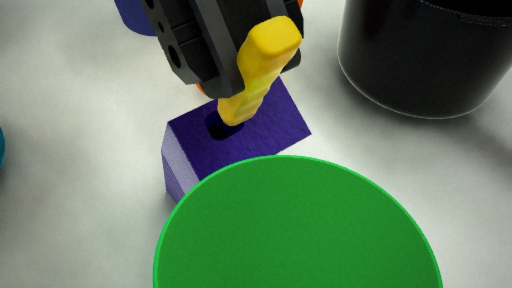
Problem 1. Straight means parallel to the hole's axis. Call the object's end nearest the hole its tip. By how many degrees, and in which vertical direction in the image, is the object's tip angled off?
5.2° down
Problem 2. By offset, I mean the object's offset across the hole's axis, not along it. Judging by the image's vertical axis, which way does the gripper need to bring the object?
Down
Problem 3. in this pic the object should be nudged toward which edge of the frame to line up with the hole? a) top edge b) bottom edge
b
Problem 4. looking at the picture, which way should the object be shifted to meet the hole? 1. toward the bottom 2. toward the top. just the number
1
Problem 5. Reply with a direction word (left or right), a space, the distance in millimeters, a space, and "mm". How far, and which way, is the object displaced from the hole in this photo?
right 1 mm
